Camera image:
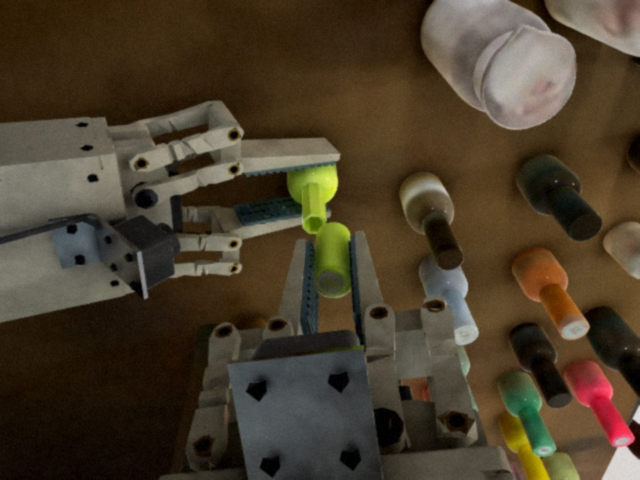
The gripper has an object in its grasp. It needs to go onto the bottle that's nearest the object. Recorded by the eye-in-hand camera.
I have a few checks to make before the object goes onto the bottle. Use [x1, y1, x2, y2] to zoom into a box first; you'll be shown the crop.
[240, 190, 370, 320]
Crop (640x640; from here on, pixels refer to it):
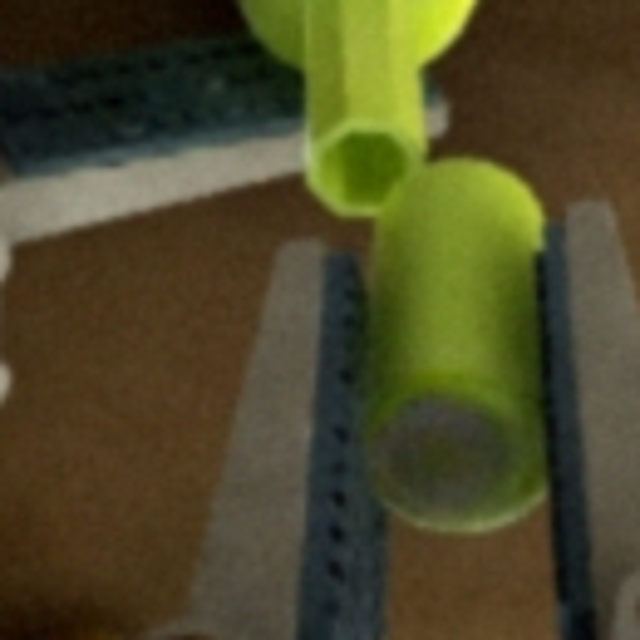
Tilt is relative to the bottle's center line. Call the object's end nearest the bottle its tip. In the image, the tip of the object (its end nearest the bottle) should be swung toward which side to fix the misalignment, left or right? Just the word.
left
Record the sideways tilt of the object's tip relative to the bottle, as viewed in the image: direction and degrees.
Right, 3°
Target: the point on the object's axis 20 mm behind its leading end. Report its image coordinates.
[460, 345]
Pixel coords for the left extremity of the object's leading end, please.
[374, 233]
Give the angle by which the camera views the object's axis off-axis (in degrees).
32
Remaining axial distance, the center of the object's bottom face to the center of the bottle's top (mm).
14 mm
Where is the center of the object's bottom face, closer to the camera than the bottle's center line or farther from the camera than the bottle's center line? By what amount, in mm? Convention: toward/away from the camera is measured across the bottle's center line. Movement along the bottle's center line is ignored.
2 mm closer
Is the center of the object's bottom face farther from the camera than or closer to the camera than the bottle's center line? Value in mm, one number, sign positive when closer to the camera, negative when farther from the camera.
2
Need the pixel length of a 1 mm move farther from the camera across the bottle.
8.0
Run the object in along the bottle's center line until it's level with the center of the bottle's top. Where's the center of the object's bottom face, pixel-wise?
[451, 149]
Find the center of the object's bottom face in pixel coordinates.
[459, 228]
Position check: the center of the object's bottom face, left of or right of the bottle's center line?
Right
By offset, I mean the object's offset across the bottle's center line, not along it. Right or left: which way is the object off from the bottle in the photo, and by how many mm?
Right, 9 mm
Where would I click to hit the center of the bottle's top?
[365, 168]
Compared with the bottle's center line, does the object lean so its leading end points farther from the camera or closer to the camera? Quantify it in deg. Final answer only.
3 degrees farther
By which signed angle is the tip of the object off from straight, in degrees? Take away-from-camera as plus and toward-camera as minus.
+3°
